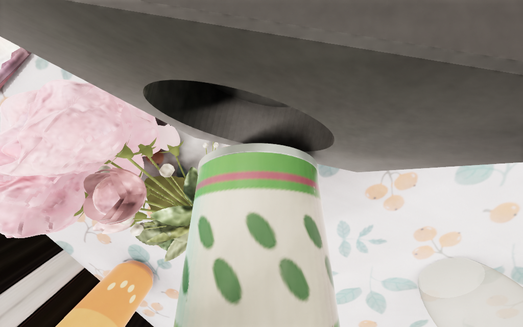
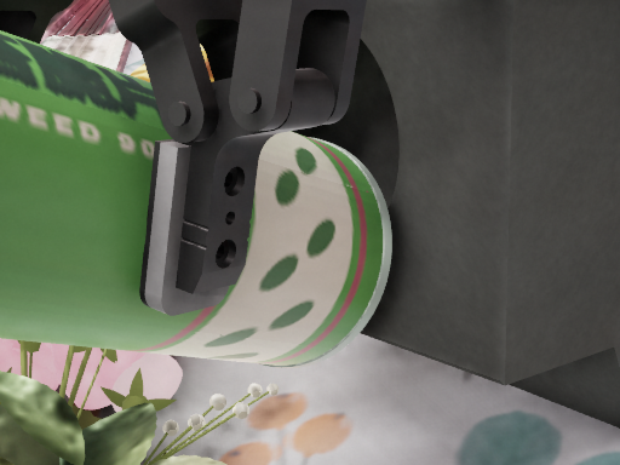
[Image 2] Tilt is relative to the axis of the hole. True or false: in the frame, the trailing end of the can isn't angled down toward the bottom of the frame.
True

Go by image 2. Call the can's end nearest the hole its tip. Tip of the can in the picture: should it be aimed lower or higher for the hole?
higher

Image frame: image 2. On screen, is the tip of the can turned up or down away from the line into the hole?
down

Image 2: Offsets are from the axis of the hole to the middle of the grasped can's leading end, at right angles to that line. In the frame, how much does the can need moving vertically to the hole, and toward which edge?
32 mm, toward the top edge

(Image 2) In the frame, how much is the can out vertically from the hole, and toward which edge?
32 mm, toward the bottom edge

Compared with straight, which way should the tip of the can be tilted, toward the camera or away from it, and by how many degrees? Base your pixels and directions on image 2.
Toward the camera, 19°

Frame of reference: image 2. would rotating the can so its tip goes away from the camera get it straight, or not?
no

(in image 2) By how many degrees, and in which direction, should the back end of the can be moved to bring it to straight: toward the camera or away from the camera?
19°, away from the camera
